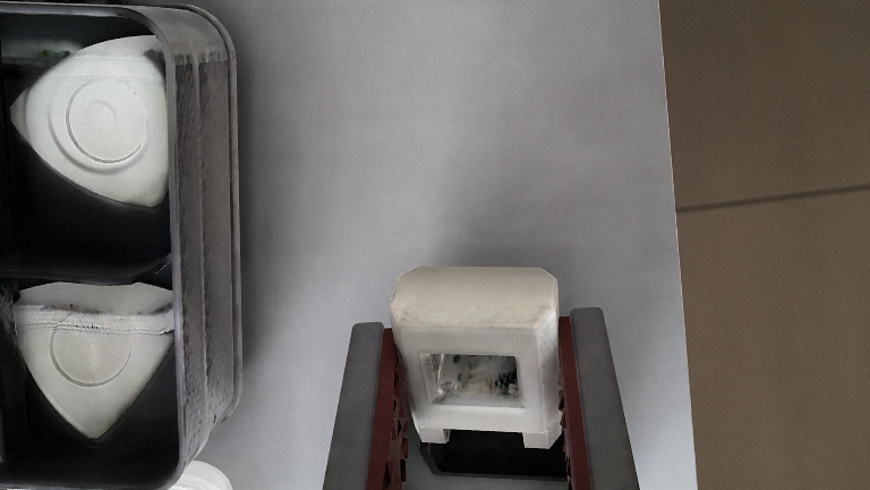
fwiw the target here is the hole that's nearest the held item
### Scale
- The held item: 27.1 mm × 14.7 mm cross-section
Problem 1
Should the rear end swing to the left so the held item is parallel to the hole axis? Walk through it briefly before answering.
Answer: Leading end at (489, 425)
30 mm back along its center line: (472, 308)
If it were straight, that would be at (496, 314)
The difference has a component of 24.3 px to the left
At about 6.15 px/mm, that's 24.3 / 6.15 = 4.0 mm
Its rear end leans asin(4.0 / 30) = 8° that way, so its leading end points to the right
So: no
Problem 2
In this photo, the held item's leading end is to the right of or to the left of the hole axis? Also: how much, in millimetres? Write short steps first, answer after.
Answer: Leading end at (489, 425), hole at (503, 438)
Gap along the axis ≈ 4.3 mm
Pushed straight in, it lands at (488, 439)
Its miss has a component of 15.0 px to the left
Scale that way ≈ 5.34 px/mm
Offset = 15.0 / 5.34 = 2.8 mm
So: 2.8 mm left
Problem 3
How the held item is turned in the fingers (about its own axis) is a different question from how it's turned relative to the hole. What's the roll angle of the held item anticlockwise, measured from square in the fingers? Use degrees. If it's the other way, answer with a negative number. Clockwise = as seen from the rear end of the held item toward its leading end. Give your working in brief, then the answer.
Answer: Across its leading end, its midline runs from (420, 422) to (561, 428)
Square in the fingers, that would run from (419, 429) to (561, 421)
So it's rolled about 7° clockwise
So: -7
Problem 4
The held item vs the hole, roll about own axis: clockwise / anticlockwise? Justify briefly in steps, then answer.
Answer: Across its leading end, its midline runs from (420, 422) to (561, 428)
Matched to the hole, that would run from (419, 428) to (561, 422)
So it's rolled about 6° clockwise
So: clockwise
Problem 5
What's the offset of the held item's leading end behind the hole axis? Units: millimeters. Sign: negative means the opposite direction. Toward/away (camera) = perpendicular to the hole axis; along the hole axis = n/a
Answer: -0.6
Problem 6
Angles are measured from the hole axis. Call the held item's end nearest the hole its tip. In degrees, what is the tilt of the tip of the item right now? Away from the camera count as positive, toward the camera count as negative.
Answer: -2°
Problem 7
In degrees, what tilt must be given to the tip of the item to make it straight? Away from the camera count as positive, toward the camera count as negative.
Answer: +2°
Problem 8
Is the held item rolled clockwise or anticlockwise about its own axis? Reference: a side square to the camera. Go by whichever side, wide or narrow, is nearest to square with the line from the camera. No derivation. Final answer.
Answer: clockwise
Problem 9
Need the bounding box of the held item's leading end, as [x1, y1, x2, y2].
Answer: [415, 399, 562, 453]
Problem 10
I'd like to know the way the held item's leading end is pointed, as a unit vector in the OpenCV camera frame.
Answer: [0.13, 0.77, 0.63]
